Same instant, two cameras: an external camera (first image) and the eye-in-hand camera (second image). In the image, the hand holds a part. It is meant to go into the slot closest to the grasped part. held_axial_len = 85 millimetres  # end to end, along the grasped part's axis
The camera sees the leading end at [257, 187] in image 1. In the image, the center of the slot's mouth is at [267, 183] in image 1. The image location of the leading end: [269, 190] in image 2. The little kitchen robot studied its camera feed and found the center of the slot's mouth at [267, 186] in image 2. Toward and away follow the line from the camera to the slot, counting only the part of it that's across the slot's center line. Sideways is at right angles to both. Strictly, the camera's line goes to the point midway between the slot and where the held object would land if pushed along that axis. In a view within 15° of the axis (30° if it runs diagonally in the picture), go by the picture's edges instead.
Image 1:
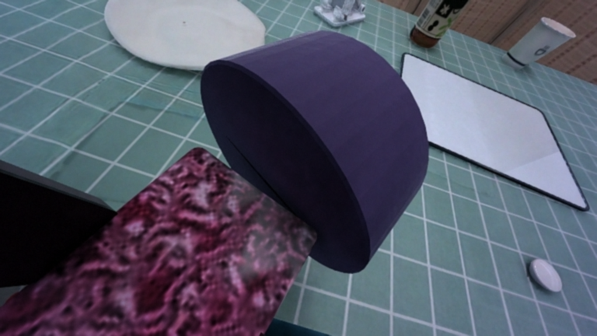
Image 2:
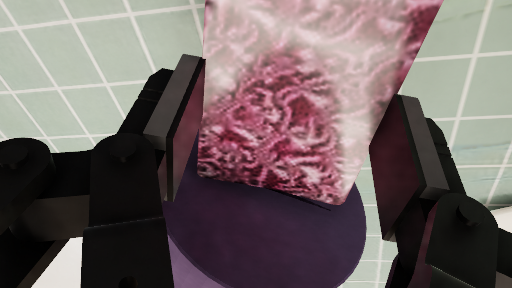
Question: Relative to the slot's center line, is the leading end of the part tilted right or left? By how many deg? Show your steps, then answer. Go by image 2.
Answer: Leading end at [269, 190]
50 mm back along its center line: [298, 82]
If it were straight, that would be at [335, 96]
The difference has a component of 38.5 px left
At about 3.48 px/mm, that's 38.5 / 3.48 = 11.1 mm
Its rear end leans asin(11.1 / 50) = 13° that way, so its leading end points right
=> right, 13 deg

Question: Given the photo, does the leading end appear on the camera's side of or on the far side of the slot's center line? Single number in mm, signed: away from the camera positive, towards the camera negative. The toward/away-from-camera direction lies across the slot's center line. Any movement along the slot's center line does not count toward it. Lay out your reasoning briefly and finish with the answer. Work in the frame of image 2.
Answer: Image 2: leading end at [269, 190], slot at [267, 186]
Image 1: leading end at [257, 187], slot at [267, 183]
Let g be the gap along the axis, d the offset away from image 2's camera, and s the offset to the right in image 2
s ≈ 1.6 mm
In image 2 it looks -0.8 mm out along the axis: 0.66 g + 0.75 d - 0.01 s = -0.8
In image 1 it looks 3.7 mm out along the axis: 0.96 g + 0.29 d - 0.02 s = 3.7
Solving: g = 5.7 mm, d = -6.1 mm
=> -6.1
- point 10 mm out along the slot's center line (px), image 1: [246, 198]
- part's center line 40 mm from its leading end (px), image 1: [161, 299]
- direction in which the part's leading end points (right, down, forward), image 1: [0.54, -0.70, 0.47]
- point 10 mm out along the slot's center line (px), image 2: [277, 171]
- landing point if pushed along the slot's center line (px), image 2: [264, 198]
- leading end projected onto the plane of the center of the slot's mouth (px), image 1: [269, 178]

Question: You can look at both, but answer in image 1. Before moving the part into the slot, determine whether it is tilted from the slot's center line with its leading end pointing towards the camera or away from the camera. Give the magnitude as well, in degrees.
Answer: away, 2 deg

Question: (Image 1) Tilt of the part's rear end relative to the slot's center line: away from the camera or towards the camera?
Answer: towards
